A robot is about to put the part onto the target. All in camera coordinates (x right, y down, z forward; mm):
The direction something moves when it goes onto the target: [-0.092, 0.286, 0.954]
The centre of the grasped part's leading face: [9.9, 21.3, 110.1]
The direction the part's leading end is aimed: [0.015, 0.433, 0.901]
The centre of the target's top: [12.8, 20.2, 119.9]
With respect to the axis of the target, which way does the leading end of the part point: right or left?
right

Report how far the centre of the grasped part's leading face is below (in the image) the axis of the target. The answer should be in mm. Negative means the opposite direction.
3.8

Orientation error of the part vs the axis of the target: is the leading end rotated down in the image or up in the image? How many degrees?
down, 9 deg

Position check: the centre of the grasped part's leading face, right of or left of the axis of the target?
left
